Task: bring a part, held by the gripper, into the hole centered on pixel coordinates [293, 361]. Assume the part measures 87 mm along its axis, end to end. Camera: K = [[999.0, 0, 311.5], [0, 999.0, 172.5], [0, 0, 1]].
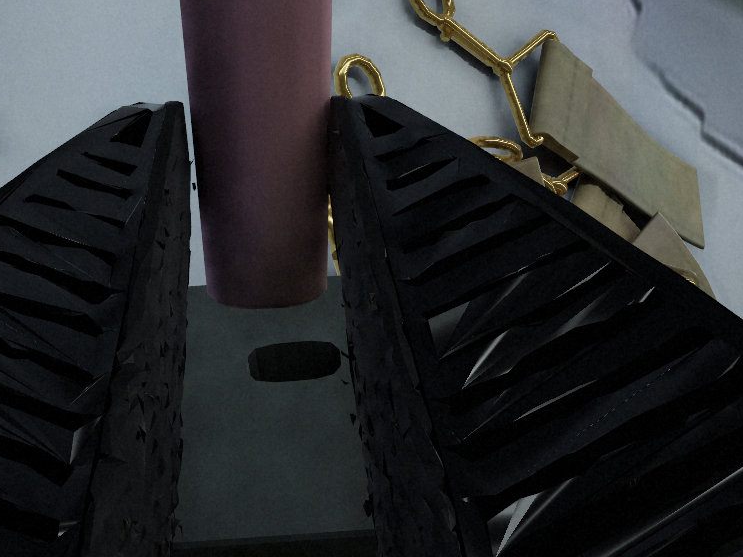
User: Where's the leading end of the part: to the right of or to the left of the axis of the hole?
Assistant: Left
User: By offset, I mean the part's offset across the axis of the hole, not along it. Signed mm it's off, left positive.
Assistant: 2.1 mm
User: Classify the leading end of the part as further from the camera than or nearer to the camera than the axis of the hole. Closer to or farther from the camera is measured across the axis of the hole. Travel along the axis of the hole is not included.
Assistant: Nearer
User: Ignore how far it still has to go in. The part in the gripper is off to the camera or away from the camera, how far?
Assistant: To the camera, 16.6 mm.
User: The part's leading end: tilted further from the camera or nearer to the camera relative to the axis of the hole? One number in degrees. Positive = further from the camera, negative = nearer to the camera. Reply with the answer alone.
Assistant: -2
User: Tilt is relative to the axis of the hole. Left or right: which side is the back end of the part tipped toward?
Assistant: Right
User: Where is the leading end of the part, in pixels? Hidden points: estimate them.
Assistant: [267, 294]
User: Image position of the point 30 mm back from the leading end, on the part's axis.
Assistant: [257, 39]
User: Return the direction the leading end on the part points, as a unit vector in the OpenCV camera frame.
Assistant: [0.00, 0.77, 0.64]
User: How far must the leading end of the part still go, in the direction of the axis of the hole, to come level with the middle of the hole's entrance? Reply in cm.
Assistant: 3.30 cm
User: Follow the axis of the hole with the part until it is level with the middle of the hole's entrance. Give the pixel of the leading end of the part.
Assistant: [290, 471]
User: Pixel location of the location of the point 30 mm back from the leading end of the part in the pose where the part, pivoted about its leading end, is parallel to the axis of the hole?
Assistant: [234, 48]
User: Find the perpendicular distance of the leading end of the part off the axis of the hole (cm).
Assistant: 1.67 cm
